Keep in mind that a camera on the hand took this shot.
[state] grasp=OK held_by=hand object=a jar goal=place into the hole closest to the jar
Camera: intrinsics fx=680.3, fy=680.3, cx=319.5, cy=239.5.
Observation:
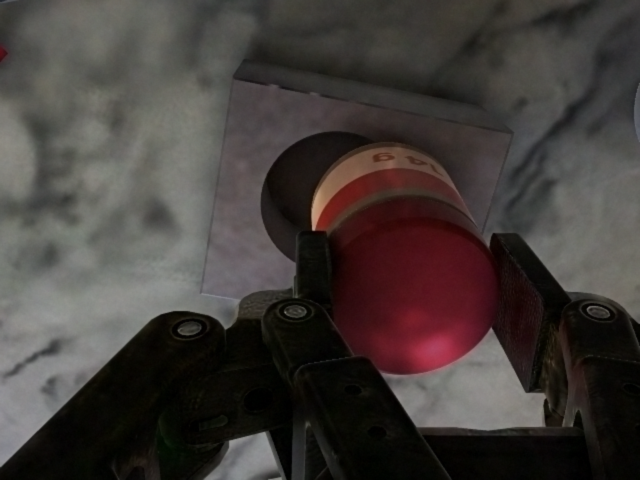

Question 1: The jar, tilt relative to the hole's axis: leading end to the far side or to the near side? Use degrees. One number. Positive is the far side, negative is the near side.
-6

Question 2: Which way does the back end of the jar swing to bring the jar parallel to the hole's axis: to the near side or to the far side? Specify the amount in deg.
6° to the near side

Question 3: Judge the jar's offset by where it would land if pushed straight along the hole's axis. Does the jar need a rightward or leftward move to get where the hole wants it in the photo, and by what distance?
Leftward, 14.0 mm

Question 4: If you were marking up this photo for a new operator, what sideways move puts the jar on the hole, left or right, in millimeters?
Left, 14.0 mm

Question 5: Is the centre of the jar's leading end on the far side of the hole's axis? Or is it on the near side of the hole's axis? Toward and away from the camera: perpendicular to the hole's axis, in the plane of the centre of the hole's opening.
Far side

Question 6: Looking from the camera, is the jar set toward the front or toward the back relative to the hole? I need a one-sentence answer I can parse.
It is set toward the back.
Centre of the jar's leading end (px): x=382, y=208
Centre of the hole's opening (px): x=335, y=205
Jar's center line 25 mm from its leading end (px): x=394, y=246
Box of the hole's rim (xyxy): [261, 131, 409, 272]
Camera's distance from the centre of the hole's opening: 20.9 cm
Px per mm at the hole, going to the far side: 3.1
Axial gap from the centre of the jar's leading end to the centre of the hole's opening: 2.9 mm
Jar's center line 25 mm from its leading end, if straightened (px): x=392, y=238
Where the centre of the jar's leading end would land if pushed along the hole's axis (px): x=381, y=204
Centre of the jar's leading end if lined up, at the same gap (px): x=335, y=208
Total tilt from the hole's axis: 6°
